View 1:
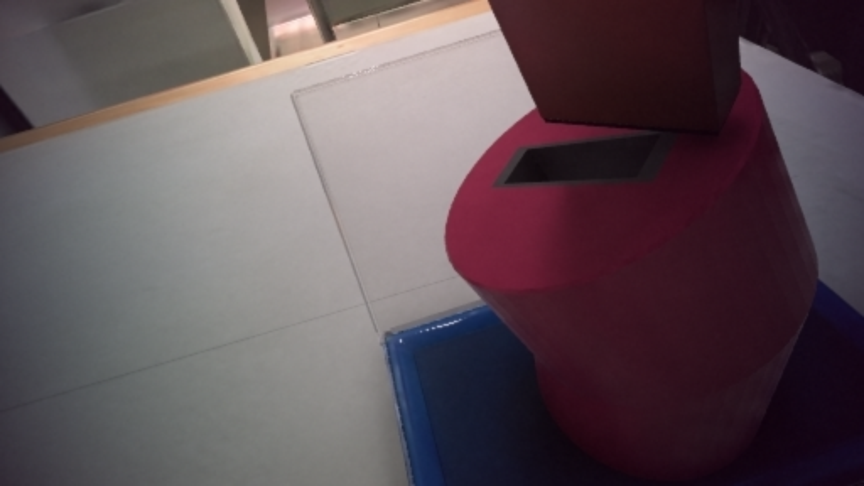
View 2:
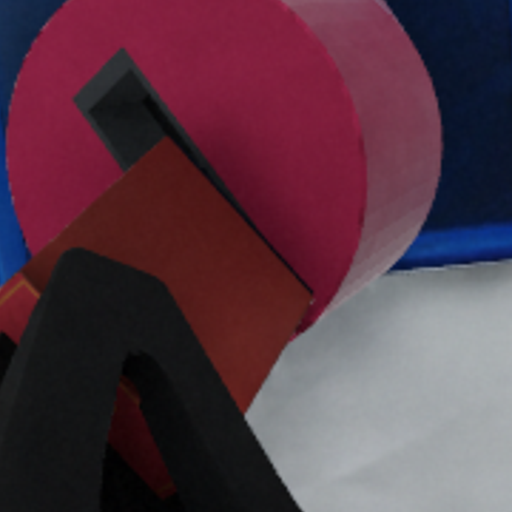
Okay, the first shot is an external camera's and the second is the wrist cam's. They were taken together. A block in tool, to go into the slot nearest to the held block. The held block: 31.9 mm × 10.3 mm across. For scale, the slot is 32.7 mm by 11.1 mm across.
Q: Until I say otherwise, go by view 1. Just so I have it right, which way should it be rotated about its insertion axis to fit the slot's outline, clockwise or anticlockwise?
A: Anticlockwise
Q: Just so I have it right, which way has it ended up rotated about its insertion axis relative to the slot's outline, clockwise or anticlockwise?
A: Clockwise
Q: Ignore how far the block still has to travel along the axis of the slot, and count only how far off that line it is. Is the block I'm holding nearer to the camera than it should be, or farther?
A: It's nearer than it should be.
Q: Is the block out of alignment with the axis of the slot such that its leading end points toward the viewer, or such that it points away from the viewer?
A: away
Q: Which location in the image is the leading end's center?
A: (632, 108)
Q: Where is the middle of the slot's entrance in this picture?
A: (573, 161)
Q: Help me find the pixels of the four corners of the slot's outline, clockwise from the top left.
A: (527, 149), (661, 133), (636, 177), (503, 183)
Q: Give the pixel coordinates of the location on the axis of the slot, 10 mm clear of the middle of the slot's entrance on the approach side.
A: (550, 124)
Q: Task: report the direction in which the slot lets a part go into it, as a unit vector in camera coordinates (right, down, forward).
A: [0.60, 0.64, 0.49]
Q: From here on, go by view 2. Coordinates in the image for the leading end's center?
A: (222, 231)
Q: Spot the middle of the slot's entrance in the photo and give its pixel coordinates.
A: (167, 170)
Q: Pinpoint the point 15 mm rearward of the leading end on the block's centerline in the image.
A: (182, 279)
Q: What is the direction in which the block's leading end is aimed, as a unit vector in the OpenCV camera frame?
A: [0.39, -0.42, 0.82]
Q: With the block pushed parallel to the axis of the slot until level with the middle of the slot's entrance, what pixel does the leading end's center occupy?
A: (242, 222)
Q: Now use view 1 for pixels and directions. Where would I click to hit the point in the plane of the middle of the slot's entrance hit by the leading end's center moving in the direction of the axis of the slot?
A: (647, 136)
